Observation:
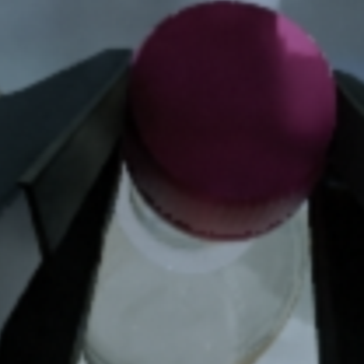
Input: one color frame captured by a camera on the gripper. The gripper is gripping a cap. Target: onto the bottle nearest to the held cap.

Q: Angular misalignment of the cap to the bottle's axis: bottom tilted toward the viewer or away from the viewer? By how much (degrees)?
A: away, 1°

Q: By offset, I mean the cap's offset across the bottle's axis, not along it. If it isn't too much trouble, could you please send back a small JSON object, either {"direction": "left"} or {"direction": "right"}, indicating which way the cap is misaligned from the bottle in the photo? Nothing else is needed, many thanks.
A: {"direction": "right"}

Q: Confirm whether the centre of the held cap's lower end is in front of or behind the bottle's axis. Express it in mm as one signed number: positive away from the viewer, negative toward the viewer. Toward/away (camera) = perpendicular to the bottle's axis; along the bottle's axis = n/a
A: -4.6

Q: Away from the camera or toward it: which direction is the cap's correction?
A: Away from the camera.

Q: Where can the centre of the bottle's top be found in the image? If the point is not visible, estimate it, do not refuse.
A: x=194, y=165

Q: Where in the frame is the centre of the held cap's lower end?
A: x=221, y=134

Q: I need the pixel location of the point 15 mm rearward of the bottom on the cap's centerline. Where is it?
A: x=233, y=91

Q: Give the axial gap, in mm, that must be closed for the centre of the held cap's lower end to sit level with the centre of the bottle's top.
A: 28.1 mm
